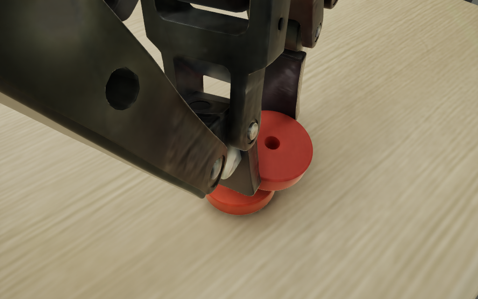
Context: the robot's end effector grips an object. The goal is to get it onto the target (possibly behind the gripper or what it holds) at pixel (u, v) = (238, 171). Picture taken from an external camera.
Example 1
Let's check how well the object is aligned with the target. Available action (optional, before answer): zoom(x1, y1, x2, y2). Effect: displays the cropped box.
zoom(170, 99, 370, 299)
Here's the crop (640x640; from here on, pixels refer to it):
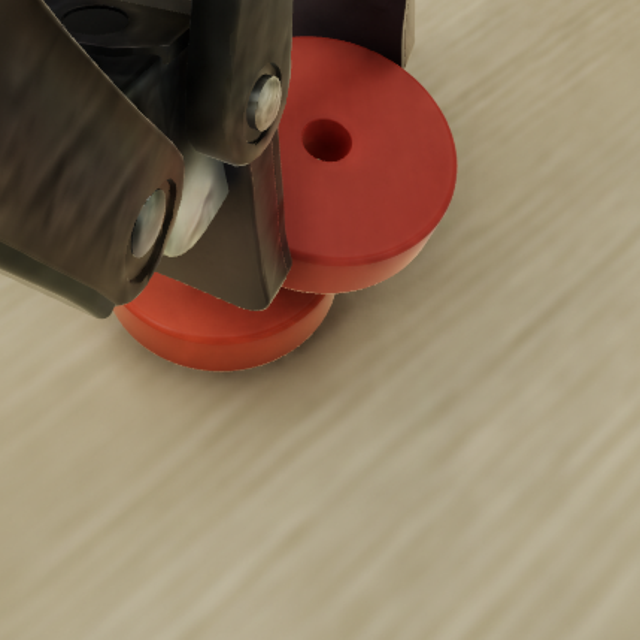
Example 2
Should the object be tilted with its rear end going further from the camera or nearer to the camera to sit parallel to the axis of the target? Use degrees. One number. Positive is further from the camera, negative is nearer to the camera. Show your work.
Leading end at (311, 177)
10 mm back along its center line: (327, 139)
If it were straight, that would be at (316, 132)
The difference has a component of 5.5 px nearer to the camera
At about 5.74 px/mm, that's 5.5 / 5.74 = 1.0 mm
Its rear end leans asin(1.0 / 10) = 6° that way, so its leading end points further from the camera
So: 6
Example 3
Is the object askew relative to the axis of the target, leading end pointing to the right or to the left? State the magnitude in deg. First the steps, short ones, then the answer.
Leading end at (311, 177)
10 mm back along its center line: (327, 139)
If it were straight, that would be at (316, 132)
The difference has a component of 11.0 px to the right
At about 7.52 px/mm, that's 11.0 / 7.52 = 1.5 mm
Its rear end leans asin(1.5 / 10) = 9° that way, so its leading end points to the left
So: 9° left
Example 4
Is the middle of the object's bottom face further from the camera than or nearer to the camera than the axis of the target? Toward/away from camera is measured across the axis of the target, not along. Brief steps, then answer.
Leading end at (311, 177), target at (220, 231)
Gap along the axis ≈ 10.3 mm
Pushed straight on, it lands at (306, 219)
Its miss has a component of 16.5 px further from the camera
Scale that way ≈ 5.51 px/mm
Offset = 16.5 / 5.51 = 3.0 mm
So: further
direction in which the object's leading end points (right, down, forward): [-0.13, 0.53, 0.84]
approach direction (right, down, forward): [0.01, 0.62, 0.78]
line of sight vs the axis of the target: 34°
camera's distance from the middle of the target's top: 14.4 cm
